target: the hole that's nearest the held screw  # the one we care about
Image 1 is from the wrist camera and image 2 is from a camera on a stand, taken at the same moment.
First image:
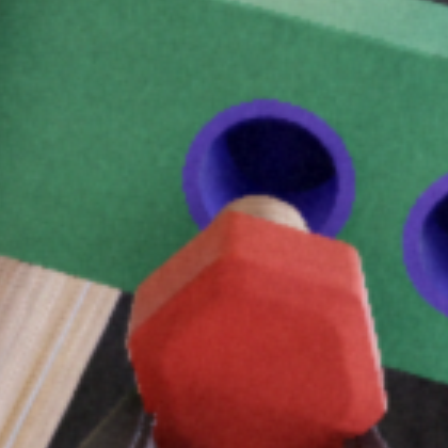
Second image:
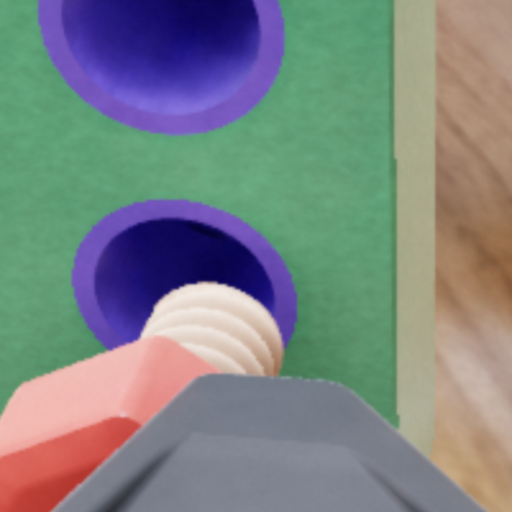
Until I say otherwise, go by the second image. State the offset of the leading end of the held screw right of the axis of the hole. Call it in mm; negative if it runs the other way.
4
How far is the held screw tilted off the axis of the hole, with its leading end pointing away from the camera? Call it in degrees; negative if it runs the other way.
7
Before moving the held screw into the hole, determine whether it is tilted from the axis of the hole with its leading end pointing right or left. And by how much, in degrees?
right, 3°
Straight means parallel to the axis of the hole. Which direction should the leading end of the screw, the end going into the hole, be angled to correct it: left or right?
left
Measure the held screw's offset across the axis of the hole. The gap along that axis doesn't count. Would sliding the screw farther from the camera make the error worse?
No
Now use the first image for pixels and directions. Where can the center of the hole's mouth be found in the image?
(268, 184)
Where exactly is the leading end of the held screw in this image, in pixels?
(257, 241)
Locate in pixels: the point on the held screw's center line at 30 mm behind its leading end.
(256, 360)
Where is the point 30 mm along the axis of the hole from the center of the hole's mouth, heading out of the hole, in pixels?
(230, 280)
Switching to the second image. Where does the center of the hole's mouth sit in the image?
(184, 295)
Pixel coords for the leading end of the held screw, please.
(216, 339)
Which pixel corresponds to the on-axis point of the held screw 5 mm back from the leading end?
(204, 368)
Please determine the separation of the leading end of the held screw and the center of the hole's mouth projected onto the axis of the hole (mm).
7 mm
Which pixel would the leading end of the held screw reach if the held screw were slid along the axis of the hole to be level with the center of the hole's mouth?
(232, 291)
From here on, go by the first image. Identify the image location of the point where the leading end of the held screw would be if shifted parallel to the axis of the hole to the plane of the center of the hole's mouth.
(265, 220)
